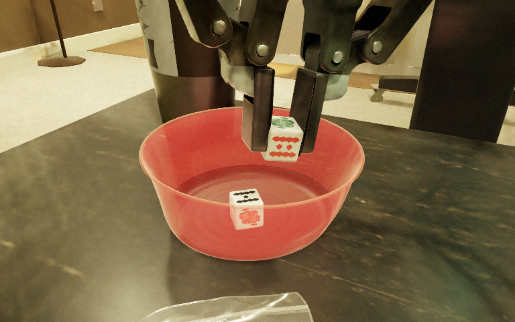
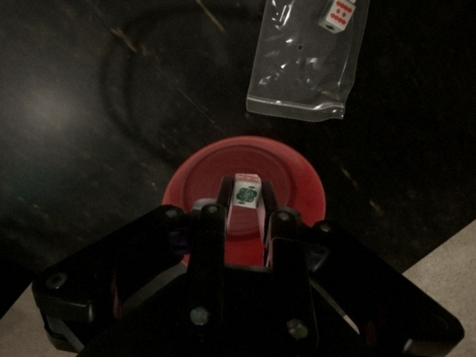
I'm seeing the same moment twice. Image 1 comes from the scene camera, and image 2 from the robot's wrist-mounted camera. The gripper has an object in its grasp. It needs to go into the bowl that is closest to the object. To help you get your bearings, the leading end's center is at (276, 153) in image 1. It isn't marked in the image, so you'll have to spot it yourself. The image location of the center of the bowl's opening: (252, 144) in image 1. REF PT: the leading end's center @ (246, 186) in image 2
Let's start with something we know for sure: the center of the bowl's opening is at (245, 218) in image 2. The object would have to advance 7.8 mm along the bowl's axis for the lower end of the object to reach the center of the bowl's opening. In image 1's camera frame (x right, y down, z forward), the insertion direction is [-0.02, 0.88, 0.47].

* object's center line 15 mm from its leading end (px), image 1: (282, 125)
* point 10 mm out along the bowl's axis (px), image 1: (252, 127)
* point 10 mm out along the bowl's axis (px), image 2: (247, 225)
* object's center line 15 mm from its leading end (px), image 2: (246, 194)
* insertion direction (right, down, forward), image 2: [-0.11, -0.36, 0.92]
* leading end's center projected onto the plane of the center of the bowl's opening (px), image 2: (244, 181)
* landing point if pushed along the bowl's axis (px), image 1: (275, 167)

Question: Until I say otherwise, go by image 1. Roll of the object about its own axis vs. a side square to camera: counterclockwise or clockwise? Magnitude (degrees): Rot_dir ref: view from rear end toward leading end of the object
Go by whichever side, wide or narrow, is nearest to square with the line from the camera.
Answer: counterclockwise, 22°

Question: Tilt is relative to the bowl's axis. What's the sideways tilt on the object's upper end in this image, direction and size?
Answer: Right, 9°

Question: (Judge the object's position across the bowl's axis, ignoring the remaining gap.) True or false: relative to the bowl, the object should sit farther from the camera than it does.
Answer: True
